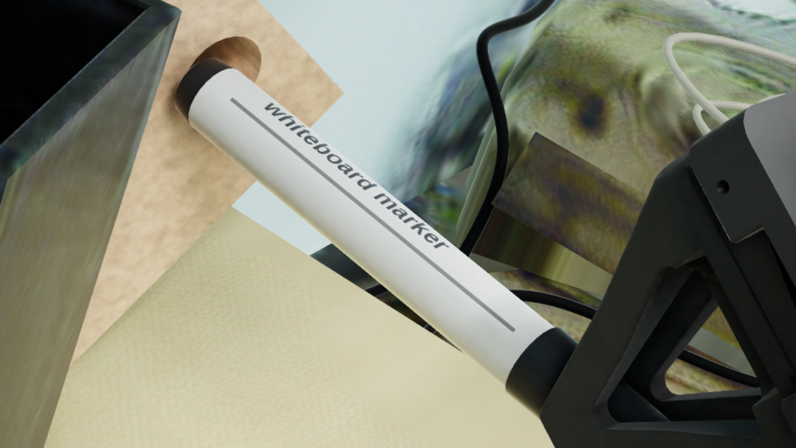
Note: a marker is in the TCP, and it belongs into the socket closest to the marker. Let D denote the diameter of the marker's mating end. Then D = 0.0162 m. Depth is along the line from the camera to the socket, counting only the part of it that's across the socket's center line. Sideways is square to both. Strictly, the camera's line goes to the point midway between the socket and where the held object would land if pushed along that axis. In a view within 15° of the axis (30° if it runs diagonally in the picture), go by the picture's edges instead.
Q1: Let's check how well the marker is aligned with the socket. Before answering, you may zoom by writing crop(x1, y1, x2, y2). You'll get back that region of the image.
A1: crop(30, 0, 450, 420)
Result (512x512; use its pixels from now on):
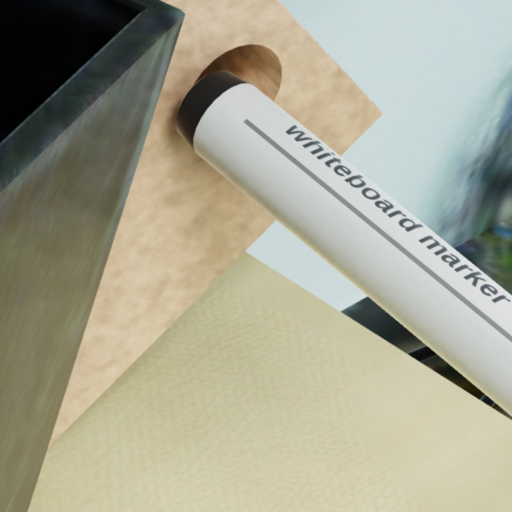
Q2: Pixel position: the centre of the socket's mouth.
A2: (234,92)
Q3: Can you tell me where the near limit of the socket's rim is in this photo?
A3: (208,65)
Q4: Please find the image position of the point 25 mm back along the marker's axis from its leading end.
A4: (295,177)
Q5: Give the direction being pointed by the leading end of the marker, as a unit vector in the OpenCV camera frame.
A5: [-0.71, -0.58, 0.41]
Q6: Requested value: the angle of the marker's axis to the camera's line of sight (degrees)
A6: 61
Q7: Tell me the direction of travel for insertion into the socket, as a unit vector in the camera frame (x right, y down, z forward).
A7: [-0.57, -0.57, 0.59]
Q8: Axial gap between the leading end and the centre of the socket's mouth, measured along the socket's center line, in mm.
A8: 3 mm
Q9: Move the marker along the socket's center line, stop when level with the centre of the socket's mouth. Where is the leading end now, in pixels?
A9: (193,91)
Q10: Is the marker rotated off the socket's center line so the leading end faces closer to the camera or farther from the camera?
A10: Closer
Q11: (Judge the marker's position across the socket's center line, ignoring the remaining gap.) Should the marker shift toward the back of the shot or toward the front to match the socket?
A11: Toward the back
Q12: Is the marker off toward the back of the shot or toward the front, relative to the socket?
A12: Toward the front
